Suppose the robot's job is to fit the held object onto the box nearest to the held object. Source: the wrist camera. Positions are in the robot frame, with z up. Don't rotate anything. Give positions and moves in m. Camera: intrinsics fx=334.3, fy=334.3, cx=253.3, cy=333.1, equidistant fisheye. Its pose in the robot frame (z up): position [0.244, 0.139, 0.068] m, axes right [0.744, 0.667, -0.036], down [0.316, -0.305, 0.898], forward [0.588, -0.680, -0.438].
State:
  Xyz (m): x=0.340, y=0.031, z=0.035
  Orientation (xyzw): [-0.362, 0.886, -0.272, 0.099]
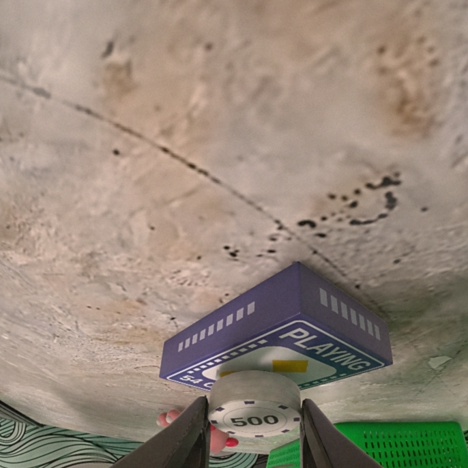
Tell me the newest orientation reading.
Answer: [-0.362, 0.886, -0.272, 0.099]
